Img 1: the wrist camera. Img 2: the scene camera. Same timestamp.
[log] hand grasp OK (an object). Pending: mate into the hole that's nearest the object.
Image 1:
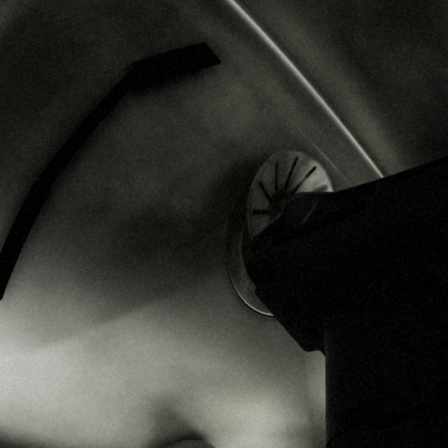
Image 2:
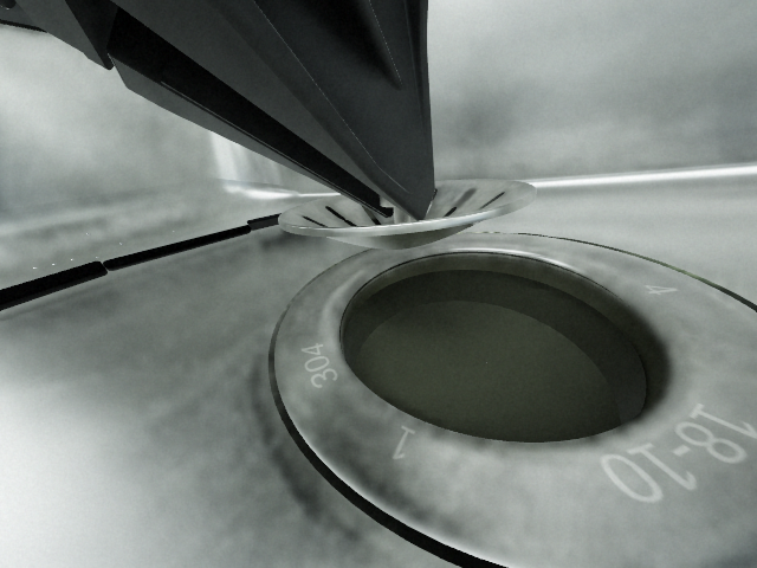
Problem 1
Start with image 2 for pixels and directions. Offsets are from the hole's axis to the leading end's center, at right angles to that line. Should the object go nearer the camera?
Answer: Yes
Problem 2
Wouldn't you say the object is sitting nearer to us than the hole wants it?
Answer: No
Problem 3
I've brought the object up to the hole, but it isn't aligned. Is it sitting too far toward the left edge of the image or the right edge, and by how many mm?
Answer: The left edge, 21.4 mm
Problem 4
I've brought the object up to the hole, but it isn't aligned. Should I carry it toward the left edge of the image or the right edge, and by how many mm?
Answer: The right edge, 21.4 mm
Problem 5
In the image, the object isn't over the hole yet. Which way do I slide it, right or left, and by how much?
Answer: Right, 21.4 mm
